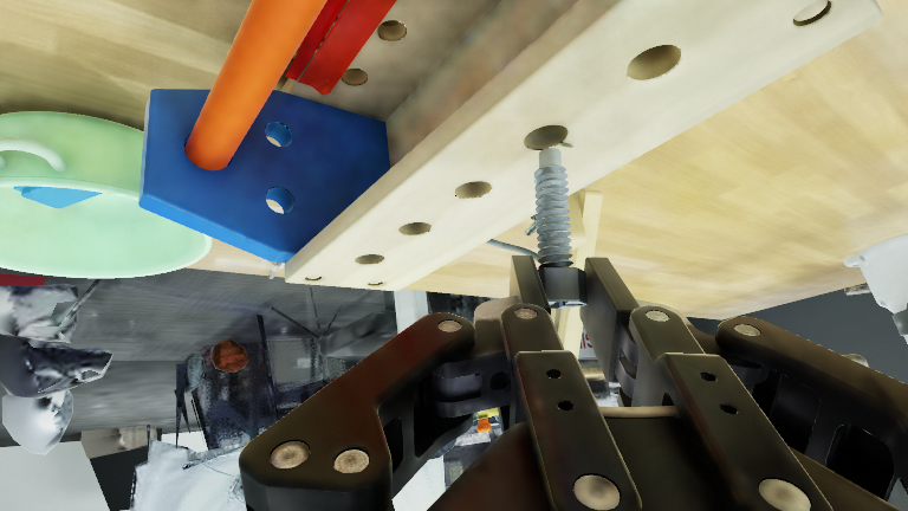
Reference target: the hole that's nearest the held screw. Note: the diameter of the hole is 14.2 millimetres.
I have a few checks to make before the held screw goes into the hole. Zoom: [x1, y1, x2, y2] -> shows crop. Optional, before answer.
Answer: [480, 120, 650, 290]
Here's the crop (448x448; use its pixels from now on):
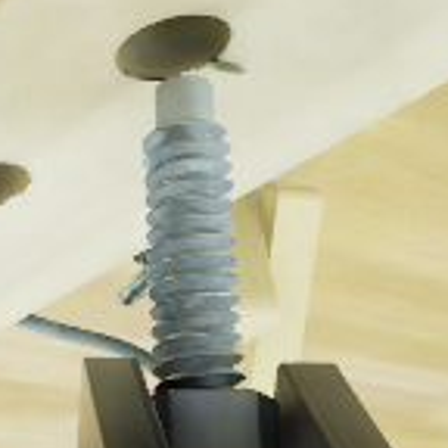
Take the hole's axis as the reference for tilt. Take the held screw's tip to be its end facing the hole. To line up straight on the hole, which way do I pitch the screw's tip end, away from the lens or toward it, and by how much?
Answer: Away from the lens, 5°
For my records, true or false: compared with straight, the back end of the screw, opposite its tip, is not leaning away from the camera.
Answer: False
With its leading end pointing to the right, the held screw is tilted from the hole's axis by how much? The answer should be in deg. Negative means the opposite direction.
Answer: 8
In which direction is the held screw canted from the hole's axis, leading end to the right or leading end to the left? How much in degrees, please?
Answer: Right, 8°
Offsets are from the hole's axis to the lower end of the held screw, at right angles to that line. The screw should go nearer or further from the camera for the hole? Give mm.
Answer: Nearer, 3 mm.
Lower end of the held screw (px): (183, 85)
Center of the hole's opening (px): (174, 48)
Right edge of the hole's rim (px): (232, 33)
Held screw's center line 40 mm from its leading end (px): (199, 395)
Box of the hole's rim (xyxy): [117, 15, 232, 79]
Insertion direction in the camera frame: [-0.13, -0.93, 0.33]
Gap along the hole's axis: 3 mm
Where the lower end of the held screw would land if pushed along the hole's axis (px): (178, 61)
